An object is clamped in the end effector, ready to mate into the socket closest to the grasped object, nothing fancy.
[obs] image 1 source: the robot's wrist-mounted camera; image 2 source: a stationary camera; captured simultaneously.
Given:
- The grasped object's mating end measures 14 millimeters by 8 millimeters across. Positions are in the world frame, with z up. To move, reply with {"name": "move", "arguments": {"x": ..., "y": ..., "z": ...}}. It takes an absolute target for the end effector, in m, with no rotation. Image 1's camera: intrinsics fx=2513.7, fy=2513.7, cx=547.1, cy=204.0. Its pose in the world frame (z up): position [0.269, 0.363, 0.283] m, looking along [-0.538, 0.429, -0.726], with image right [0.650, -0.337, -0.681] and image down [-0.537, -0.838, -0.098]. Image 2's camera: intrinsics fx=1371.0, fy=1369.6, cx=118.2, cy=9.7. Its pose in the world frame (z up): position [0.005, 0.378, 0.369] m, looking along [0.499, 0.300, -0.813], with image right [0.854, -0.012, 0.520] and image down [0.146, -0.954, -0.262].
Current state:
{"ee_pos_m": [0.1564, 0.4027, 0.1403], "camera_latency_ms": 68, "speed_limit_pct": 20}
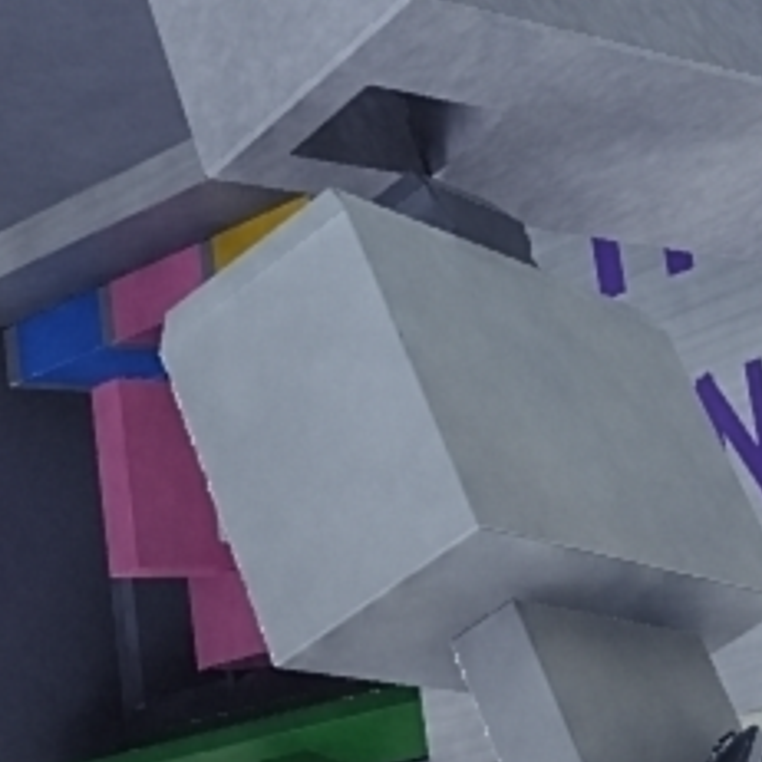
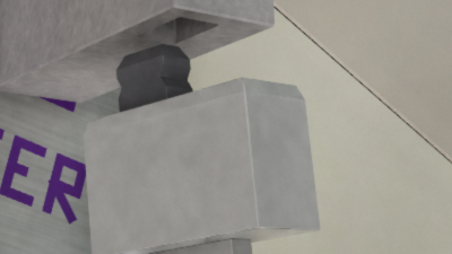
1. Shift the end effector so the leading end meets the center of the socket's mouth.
{"name": "move", "arguments": {"x": 0.1600, "y": 0.4064, "z": 0.1447}}
